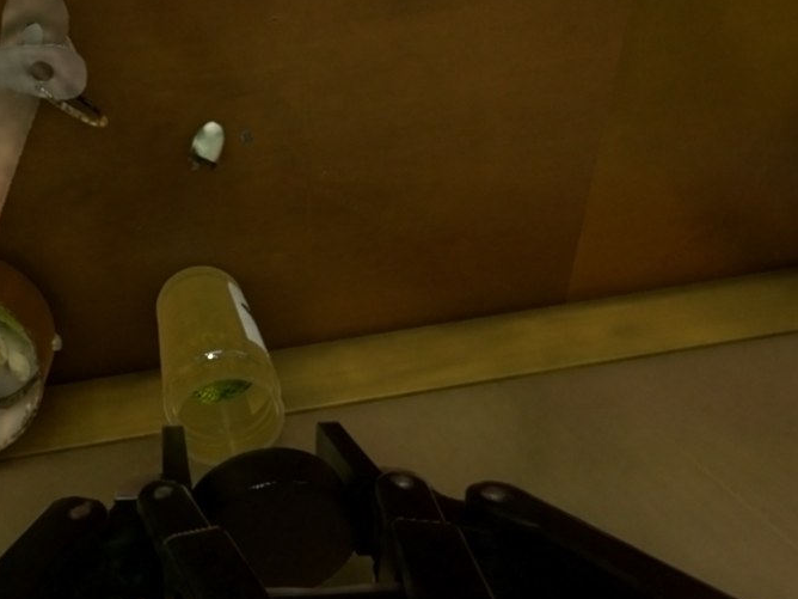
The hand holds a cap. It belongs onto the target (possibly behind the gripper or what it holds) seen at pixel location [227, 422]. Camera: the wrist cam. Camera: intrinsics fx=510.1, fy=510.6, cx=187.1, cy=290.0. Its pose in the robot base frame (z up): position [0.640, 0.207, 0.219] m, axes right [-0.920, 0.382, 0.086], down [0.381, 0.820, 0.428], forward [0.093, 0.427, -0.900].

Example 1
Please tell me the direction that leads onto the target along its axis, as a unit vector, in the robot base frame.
[0.00, 0.00, -1.00]
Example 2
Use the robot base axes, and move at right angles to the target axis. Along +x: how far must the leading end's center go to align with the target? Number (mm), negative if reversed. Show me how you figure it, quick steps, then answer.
Move right ≈ -4.3 mm, along [-0.99, 0.16, 0.00]
Move farther from the camera ≈ -2.7 mm, along [0.16, 0.99, 0.00]
x: -4.3 × -0.99 + -2.7 × 0.16 = 3.8 mm
=> 3.8
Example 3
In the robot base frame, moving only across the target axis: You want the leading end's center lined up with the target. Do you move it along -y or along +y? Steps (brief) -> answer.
Move right ≈ -4.3 mm, along [-0.99, 0.16, 0.00]
Move farther from the camera ≈ -2.7 mm, along [0.16, 0.99, 0.00]
y: -4.3 × 0.16 + -2.7 × 0.99 = -3.4 mm
=> -y
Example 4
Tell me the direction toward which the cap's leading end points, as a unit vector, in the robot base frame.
[0.00, -0.01, -1.00]
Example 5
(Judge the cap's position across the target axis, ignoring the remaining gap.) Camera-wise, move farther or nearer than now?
Nearer
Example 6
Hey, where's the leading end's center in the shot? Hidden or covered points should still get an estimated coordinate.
(264, 508)
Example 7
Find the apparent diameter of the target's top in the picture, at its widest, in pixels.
116 px
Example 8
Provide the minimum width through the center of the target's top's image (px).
91 px
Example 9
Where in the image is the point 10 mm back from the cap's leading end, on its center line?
(273, 540)
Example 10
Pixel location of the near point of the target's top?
(215, 375)
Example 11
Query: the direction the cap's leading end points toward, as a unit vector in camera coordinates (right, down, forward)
[-0.09, -0.43, 0.90]
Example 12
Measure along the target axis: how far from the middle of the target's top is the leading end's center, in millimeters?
34.3 mm
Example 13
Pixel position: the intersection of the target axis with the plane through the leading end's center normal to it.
(247, 505)
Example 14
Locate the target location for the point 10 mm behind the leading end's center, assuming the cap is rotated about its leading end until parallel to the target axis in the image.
(273, 540)
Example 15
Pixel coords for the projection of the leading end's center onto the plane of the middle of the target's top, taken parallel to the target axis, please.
(242, 425)
